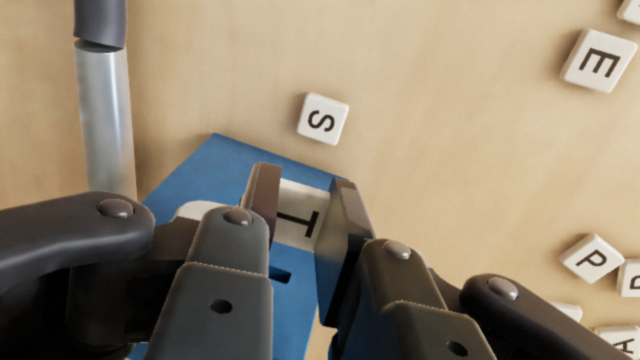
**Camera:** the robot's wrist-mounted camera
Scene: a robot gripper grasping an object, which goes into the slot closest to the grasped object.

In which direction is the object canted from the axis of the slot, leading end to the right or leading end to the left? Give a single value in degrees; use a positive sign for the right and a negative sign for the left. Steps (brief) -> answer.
Leading end at (287, 242)
10 mm back along its center line: (296, 214)
If it were straight, that would be at (296, 214)
The difference has a component of 0.5 px to the left
At about 3.6 px/mm, that's 0.5 / 3.6 = 0.1 mm
Its back end leans asin(0.1 / 10) = 1° that way, so its leading end points to the right
Answer: 1
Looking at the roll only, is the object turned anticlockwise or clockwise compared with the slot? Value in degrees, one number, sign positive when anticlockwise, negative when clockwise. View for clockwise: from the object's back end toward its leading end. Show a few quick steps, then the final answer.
Across its leading end, its midline runs from (256, 233) to (318, 251)
Matched to the slot, that would run from (257, 231) to (318, 252)
So it's rolled about 5° anticlockwise
Answer: 5
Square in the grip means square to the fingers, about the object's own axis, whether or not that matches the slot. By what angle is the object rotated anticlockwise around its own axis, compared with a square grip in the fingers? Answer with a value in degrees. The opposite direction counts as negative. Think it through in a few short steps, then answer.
Across its leading end, its midline runs from (256, 233) to (318, 251)
Square in the fingers, that would run from (256, 235) to (319, 248)
So it's rolled about 6° clockwise
Answer: -6
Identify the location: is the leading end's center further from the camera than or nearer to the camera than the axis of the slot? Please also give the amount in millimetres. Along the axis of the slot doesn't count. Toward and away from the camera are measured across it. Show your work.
Leading end at (287, 242), slot at (259, 267)
Gap along the axis ≈ 16.1 mm
Pushed straight in, it lands at (274, 281)
Its miss has a component of 8.9 px nearer to the camera
Scale that way ≈ 2.25 px/mm
Offset = 8.9 / 2.25 = 4.0 mm
Answer: 4.0 mm nearer
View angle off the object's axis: 52°
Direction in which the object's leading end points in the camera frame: [-0.27, 0.83, 0.49]
